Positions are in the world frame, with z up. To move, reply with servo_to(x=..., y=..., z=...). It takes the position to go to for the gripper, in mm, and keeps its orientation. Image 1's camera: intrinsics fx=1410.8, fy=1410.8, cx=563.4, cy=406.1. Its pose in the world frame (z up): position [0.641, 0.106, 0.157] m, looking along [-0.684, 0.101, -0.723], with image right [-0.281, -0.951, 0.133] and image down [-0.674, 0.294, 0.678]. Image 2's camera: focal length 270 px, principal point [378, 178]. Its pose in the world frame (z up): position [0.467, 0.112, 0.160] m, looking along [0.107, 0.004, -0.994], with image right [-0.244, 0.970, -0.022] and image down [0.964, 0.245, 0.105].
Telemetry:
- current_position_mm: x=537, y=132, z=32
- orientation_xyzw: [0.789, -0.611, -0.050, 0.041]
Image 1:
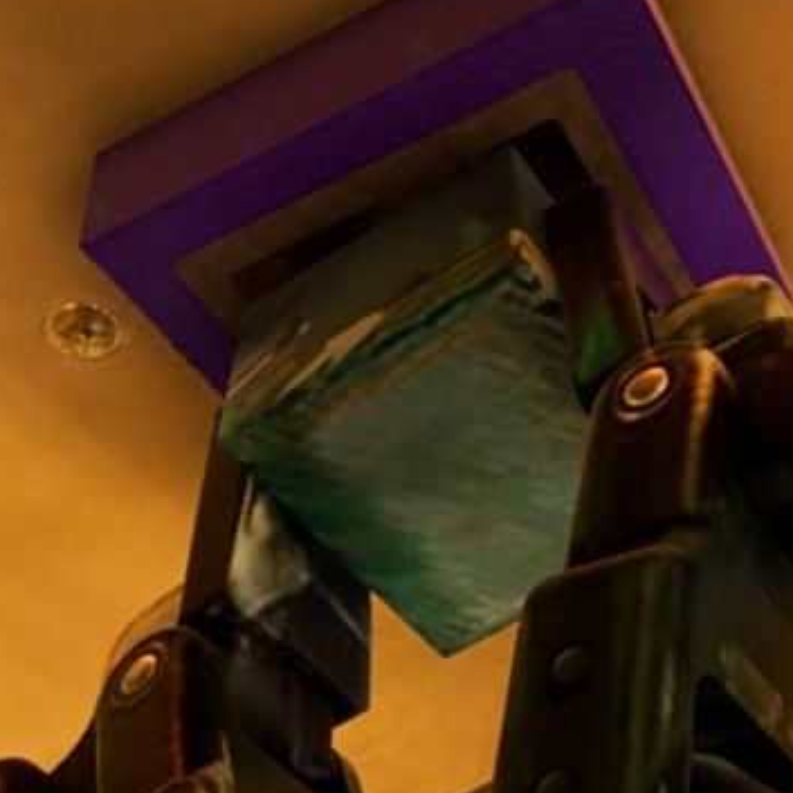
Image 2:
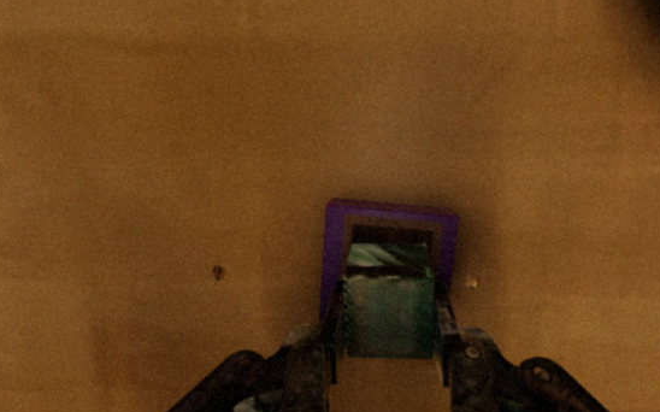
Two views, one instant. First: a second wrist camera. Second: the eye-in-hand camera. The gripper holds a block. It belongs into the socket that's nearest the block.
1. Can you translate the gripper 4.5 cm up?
servo_to(x=537, y=132, z=77)
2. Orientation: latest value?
[0.789, -0.611, -0.050, 0.041]
